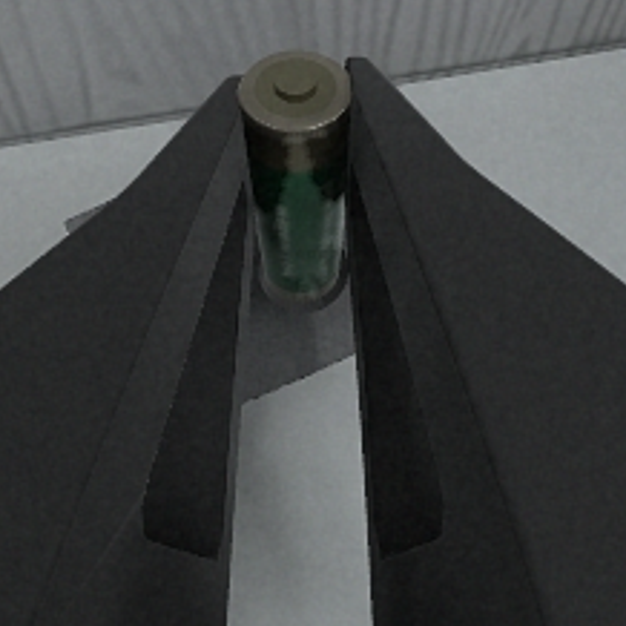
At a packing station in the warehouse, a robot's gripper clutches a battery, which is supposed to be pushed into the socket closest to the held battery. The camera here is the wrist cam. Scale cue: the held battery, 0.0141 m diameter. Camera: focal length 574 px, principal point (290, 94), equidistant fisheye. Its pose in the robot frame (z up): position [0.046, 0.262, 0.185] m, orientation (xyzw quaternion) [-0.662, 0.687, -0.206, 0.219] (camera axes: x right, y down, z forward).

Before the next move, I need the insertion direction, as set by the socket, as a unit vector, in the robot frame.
[0.33, 0.00, -0.94]

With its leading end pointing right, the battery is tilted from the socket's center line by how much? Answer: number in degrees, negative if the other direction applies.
1

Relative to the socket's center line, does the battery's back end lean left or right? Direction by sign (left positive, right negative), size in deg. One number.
1

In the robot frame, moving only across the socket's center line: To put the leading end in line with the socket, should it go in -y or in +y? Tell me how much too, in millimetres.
-y, 0.4 mm

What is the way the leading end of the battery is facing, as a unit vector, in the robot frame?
[-0.15, 0.00, -0.99]

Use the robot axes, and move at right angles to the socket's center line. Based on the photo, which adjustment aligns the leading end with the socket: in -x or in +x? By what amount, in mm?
-x, 0.1 mm

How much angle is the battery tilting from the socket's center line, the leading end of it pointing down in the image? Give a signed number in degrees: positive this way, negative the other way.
28

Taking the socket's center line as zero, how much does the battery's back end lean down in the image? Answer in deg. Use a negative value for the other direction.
-28
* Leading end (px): (301, 269)
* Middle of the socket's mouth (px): (303, 269)
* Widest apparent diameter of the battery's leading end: 75 px
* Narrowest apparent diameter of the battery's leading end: 66 px
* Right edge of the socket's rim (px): (348, 269)
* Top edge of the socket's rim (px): (303, 225)
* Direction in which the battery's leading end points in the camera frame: [0.03, 0.69, 0.72]
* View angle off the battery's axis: 26 degrees
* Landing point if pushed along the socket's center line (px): (301, 268)
